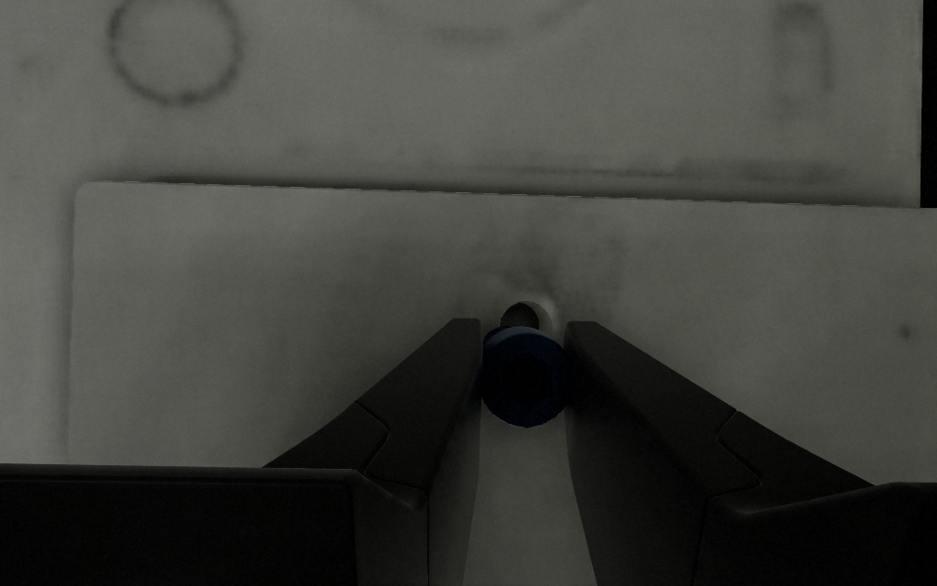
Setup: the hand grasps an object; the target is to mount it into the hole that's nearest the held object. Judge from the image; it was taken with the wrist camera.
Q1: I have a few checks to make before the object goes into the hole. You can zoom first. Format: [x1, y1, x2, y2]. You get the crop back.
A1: [410, 240, 590, 420]
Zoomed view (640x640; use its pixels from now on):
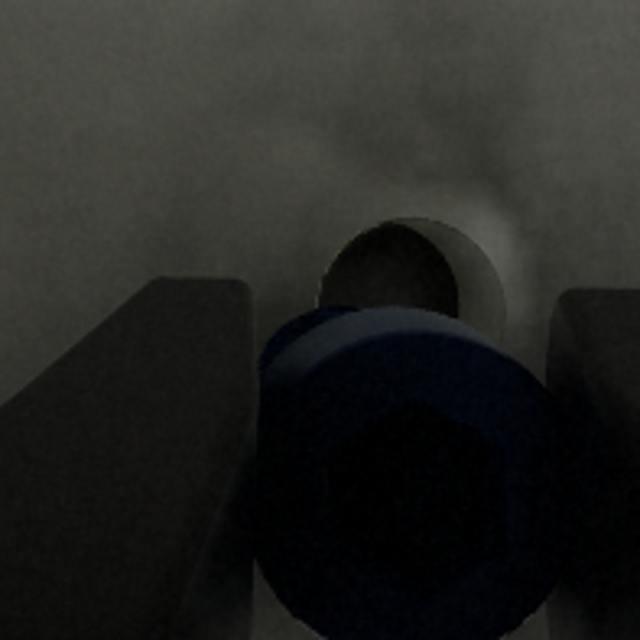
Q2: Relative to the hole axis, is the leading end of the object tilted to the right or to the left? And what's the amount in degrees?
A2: 0.3° right
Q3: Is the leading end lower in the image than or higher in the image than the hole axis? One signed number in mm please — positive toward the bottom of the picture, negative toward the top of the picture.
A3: 3.5
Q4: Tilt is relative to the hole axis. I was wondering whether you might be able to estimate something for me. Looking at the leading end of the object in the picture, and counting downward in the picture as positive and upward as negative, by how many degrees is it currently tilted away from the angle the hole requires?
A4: -5.0°
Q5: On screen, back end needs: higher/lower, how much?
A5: Higher, 5.0°
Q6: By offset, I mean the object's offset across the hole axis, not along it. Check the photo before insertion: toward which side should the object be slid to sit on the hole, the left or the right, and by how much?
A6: The right, 3.8 mm
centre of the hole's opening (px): x=411, y=313
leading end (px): x=335, y=390
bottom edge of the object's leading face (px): x=335, y=476
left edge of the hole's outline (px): x=317, y=313
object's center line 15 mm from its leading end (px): x=374, y=442
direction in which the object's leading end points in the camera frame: [-0.06, -0.07, 1.00]
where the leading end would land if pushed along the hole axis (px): x=331, y=387
